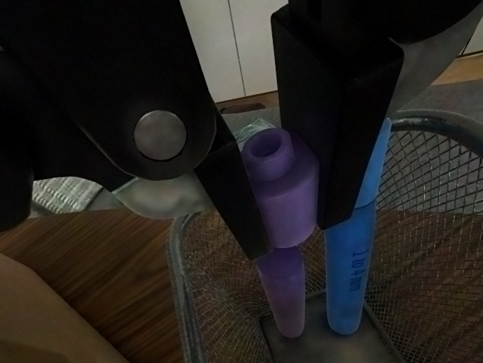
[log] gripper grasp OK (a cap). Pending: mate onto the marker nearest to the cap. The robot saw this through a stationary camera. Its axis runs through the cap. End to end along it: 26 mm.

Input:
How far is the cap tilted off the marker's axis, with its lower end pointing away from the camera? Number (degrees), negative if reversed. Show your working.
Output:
Lower end at (284, 223)
20 mm back along its center line: (271, 168)
If it were straight, that would be at (280, 162)
The difference has a component of 3.5 px nearer to the camera
At about 3.35 px/mm, that's 3.5 / 3.35 = 1.0 mm
Its top leans asin(1.0 / 20) = 3° that way, so its lower end points further from the camera
Final answer: 3
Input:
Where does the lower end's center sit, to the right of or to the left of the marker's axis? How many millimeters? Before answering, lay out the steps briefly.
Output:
Lower end at (284, 223), marker at (279, 259)
Gap along the axis ≈ 20.4 mm
Pushed straight on, it lands at (287, 260)
Its miss has a component of 8.0 px to the right
Scale that way ≈ 3.02 px/mm
Offset = 8.0 / 3.02 = 2.6 mm
Final answer: Right, 2.6 mm
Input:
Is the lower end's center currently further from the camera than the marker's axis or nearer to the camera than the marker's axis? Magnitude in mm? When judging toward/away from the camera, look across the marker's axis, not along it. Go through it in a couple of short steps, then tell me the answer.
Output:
Lower end at (284, 223), marker at (279, 259)
Gap along the axis ≈ 20.4 mm
Pushed straight on, it lands at (287, 260)
Its miss has a component of 1.7 px nearer to the camera
Scale that way ≈ 2.54 px/mm
Offset = 1.7 / 2.54 = 0.7 mm
Final answer: Nearer, 0.7 mm
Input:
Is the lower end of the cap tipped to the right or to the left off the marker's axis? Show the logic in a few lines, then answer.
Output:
Lower end at (284, 223)
20 mm back along its center line: (271, 168)
If it were straight, that would be at (280, 162)
The difference has a component of 9.0 px to the left
At about 5.23 px/mm, that's 9.0 / 5.23 = 1.7 mm
Its top leans asin(1.7 / 20) = 5° that way, so its lower end points to the right
Final answer: Right
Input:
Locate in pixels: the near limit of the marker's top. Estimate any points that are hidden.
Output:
(281, 280)
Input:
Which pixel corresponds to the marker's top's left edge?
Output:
(256, 261)
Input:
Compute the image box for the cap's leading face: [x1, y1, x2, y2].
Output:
[255, 200, 316, 249]
